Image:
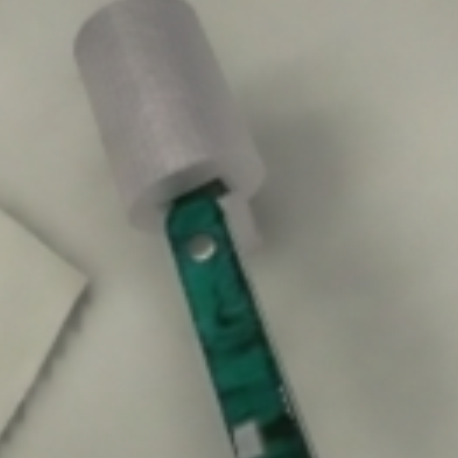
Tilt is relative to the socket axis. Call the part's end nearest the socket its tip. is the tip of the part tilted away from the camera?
yes
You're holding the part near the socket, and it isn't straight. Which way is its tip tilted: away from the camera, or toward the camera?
away
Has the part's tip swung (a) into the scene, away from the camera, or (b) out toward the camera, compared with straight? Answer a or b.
a
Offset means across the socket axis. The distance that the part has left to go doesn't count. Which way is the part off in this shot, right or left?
It's off to the left.
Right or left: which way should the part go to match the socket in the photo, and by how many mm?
Right, 1.8 mm
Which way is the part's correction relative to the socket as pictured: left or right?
Right
